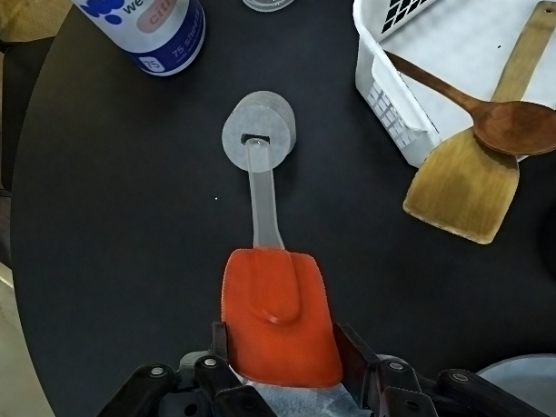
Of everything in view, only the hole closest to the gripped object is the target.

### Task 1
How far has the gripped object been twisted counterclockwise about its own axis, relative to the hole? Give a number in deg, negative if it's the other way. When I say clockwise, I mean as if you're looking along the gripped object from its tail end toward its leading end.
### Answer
-3

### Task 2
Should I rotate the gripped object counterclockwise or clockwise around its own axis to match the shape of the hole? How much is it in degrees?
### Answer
Counterclockwise, 3°

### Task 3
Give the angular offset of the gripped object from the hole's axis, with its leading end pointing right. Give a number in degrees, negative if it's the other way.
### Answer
-13

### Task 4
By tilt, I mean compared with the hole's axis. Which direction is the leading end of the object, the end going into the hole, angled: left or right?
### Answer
left

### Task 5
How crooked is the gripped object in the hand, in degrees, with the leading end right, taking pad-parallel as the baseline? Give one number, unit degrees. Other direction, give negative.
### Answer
1
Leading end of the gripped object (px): [256, 140]
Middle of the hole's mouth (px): [255, 140]
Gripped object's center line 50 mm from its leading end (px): [259, 164]
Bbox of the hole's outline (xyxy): [240, 133, 269, 147]
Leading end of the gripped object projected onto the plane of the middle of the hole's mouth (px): [256, 138]
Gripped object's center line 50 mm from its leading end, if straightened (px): [246, 162]
